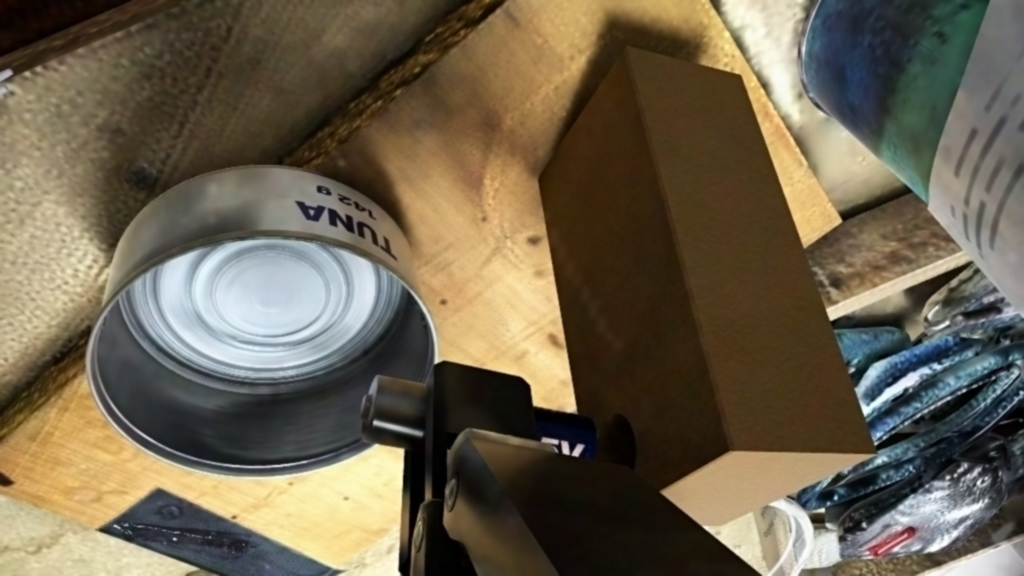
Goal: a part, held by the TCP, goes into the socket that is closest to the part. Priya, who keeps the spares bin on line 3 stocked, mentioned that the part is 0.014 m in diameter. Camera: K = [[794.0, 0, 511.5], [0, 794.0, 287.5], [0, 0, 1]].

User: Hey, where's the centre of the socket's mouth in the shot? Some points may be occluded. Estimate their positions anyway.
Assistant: (616, 450)
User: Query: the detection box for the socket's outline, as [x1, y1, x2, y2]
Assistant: [597, 413, 636, 489]
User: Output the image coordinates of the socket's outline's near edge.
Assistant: (636, 451)
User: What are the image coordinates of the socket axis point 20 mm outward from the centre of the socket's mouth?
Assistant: (533, 449)
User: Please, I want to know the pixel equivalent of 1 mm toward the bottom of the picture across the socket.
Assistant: 4.6
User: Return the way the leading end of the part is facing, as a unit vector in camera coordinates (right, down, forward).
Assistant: [0.94, 0.22, 0.27]
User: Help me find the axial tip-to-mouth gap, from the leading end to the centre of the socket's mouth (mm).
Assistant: 4.9
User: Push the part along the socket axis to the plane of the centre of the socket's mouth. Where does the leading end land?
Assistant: (603, 448)
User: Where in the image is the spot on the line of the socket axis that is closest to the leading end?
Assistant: (596, 450)
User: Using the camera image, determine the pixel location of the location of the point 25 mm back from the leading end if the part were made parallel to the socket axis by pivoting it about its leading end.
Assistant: (480, 445)
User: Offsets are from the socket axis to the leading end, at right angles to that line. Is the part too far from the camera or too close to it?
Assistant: Too far from the camera, by 5.3 mm.
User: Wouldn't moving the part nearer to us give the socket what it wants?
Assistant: Yes
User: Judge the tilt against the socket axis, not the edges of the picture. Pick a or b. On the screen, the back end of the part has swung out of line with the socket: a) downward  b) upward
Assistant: b
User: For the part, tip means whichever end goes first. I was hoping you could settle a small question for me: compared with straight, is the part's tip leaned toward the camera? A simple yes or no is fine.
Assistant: Yes
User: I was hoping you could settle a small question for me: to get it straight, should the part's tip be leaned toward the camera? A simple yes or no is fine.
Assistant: No
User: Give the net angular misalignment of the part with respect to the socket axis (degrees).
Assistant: 10
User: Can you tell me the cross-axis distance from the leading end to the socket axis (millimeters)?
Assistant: 5.3
